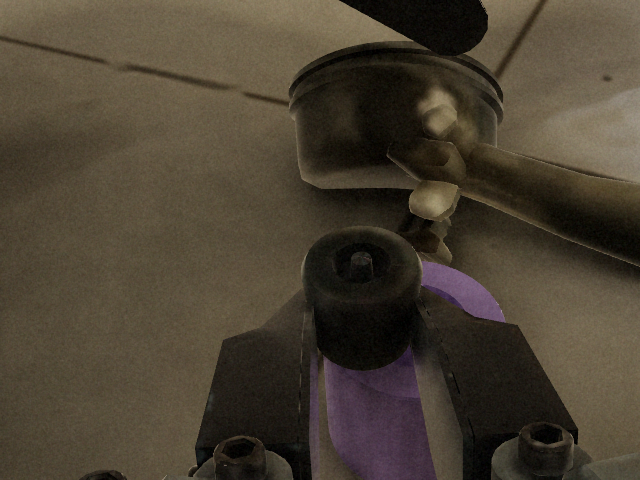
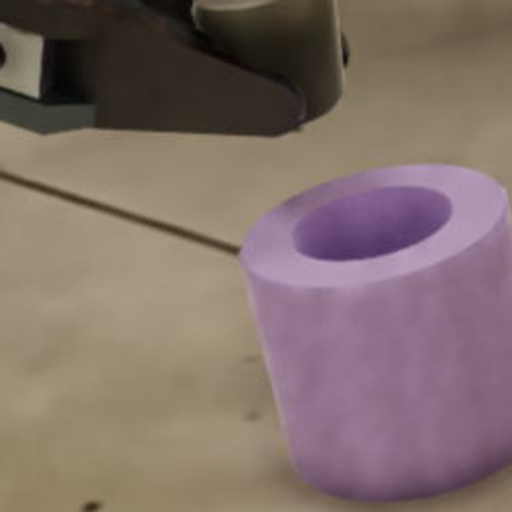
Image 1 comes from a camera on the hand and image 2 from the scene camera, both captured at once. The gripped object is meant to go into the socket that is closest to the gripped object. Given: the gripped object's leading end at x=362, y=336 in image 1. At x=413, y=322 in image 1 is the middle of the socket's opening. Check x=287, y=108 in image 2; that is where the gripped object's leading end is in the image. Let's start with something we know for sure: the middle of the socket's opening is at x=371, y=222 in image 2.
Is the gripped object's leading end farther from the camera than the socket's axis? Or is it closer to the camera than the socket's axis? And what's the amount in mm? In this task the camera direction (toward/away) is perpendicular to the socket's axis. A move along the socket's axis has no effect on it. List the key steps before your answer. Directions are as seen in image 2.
Image 2: leading end at x=287, y=108, socket at x=371, y=222
Image 1: leading end at x=362, y=336, socket at x=413, y=322
Let g be the gap along the axis, d the offset away from image 2's camera, and s the offset to the right in image 2
s ≈ -8.2 mm
In image 2 it looks 18.9 mm out along the axis: 0.91 g + 0.41 d + 0.01 s = 18.9
In image 1 it looks -9.1 mm across the axis (right is positive): -0.83 d - 0.56 s = -9.1
Solving: g = 13.4 mm, d = 16.5 mm
Answer: Farther, 16.5 mm

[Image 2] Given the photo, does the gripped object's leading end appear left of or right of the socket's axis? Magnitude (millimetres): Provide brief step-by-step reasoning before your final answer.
Leading end at x=287, y=108, socket at x=371, y=222
Gap along the axis ≈ 13.4 mm
Pushed straight in, it lands at x=306, y=191
Its miss has a component of 56.6 px left
Scale that way ≈ 6.9 px/mm
Offset = 56.6 / 6.9 = 8.2 mm
Answer: Left, 8.2 mm

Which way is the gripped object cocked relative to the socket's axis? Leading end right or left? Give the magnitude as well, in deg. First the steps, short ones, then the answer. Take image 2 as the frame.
Leading end at x=287, y=108
10 mm back along its center line: x=272, y=43
If it were straight, that would be at x=272, y=43
The difference has a component of 0.5 px right
At about 7.0 px/mm, that's 0.5 / 7.0 = 0.1 mm
Its tail end leans asin(0.1 / 10) = 1° that way, so its leading end points left
Answer: Left, 1 degree

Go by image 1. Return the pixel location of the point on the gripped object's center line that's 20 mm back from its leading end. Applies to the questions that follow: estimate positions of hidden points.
x=361, y=257

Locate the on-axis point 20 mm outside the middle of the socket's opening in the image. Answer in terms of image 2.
x=343, y=90

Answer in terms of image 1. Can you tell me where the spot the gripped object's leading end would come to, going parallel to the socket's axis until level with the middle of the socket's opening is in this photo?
x=363, y=381
